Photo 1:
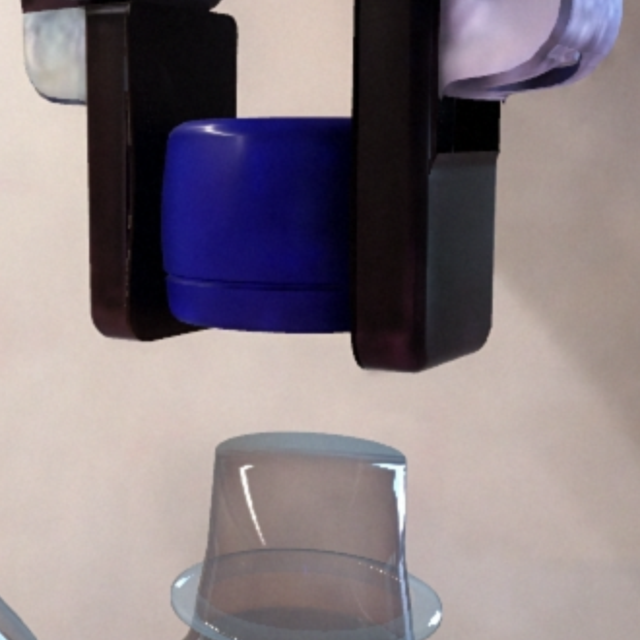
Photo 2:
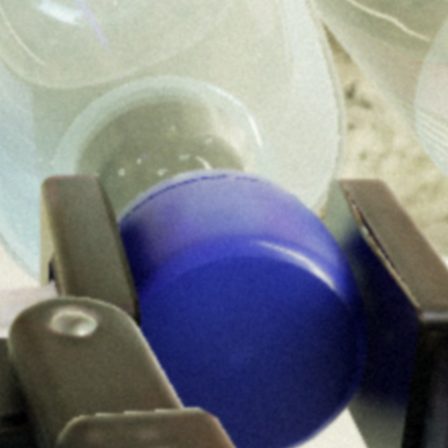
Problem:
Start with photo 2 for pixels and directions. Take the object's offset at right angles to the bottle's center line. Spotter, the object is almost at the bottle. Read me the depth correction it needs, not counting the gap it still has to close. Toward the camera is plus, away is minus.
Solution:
-2.5 mm
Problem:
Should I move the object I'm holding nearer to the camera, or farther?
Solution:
I should move it farther.
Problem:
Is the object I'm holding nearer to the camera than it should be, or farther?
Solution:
It's nearer than it should be.
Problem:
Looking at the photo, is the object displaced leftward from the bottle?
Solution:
No
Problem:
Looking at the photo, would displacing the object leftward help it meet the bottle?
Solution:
Yes
